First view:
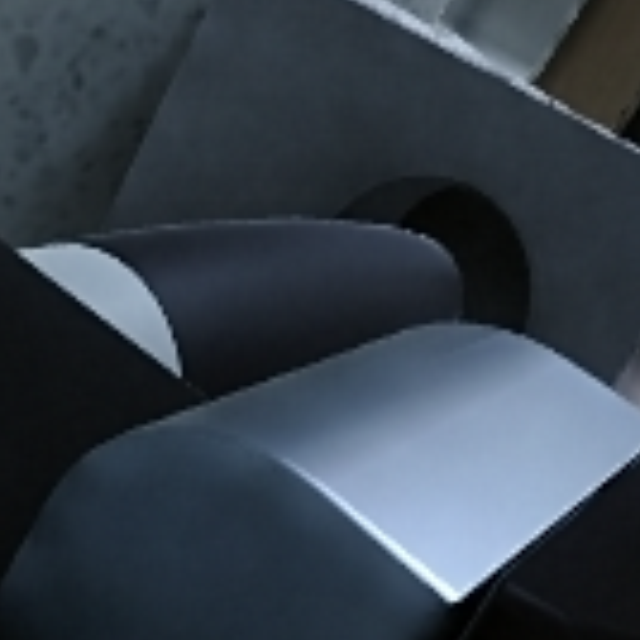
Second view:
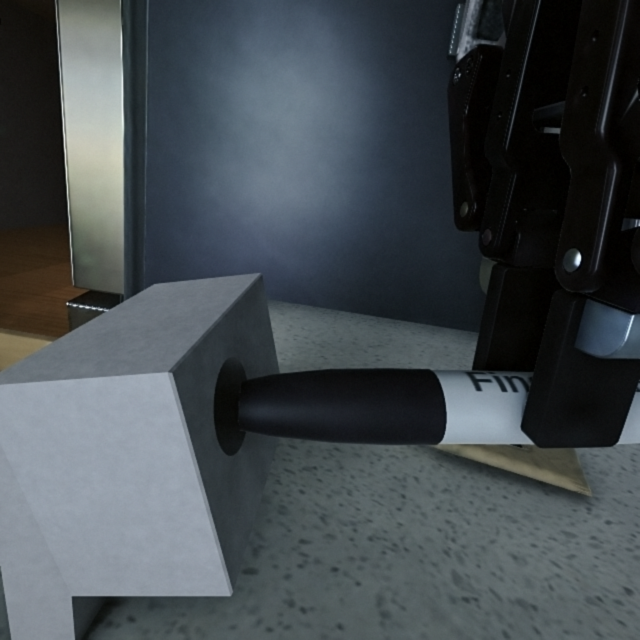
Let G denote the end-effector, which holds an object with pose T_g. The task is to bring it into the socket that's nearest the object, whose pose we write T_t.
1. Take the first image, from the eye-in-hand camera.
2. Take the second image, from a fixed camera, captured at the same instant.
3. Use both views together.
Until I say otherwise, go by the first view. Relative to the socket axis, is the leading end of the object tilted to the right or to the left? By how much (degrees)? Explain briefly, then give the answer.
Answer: Leading end at (409, 297)
30 mm back along its center line: (248, 343)
If it were straight, that would be at (328, 323)
The difference has a component of 84.6 px to the left
At about 11.42 px/mm, that's 84.6 / 11.42 = 7.4 mm
Its back end leans asin(7.4 / 30) = 14° that way, so its leading end points to the right
Answer: 14° right
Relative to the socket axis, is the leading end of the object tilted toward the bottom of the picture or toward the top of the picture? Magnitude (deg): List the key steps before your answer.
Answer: Leading end at (409, 297)
30 mm back along its center line: (248, 343)
If it were straight, that would be at (328, 323)
The difference has a component of 24.3 px toward the bottom of the picture
At about 11.98 px/mm, that's 24.3 / 11.98 = 2.0 mm
Its back end leans asin(2.0 / 30) = 4° that way, so its leading end points toward the top of the picture
Answer: 4° up
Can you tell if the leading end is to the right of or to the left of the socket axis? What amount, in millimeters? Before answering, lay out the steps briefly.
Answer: Leading end at (409, 297), socket at (412, 299)
Gap along the axis ≈ 1.9 mm
Pushed straight in, it lands at (413, 296)
Its miss has a component of 0.9 px to the right
Scale that way ≈ 9.14 px/mm
Offset = 0.9 / 9.14 = 0.1 mm
Answer: 0.1 mm right
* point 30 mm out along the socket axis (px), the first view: (334, 325)
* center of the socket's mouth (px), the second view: (233, 404)
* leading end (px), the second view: (240, 405)
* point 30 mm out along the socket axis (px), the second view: (347, 397)
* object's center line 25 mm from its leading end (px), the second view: (335, 405)
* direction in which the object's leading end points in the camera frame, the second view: [-0.99, -0.02, -0.10]
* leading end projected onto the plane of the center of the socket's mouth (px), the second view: (233, 405)
